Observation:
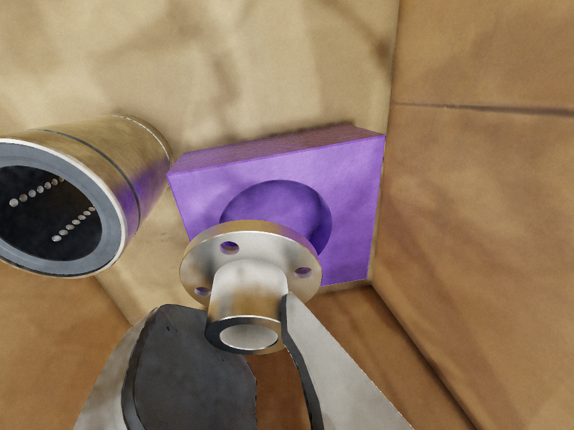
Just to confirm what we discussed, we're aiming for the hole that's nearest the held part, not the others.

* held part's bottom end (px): (250, 269)
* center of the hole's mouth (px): (275, 233)
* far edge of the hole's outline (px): (281, 275)
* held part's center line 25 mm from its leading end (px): (248, 334)
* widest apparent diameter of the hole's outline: 116 px
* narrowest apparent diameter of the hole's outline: 95 px
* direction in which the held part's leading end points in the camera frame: [0.03, -0.61, 0.79]
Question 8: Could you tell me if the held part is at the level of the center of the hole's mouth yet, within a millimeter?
no
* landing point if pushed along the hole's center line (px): (246, 234)
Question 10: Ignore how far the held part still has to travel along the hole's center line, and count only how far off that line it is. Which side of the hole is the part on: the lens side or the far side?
the lens side
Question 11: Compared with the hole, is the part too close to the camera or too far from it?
Too close
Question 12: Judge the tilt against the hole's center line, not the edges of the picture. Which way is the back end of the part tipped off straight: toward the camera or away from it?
The back end is tipped away from the camera.
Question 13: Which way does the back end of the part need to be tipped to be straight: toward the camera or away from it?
The back end needs to be tipped toward the camera.
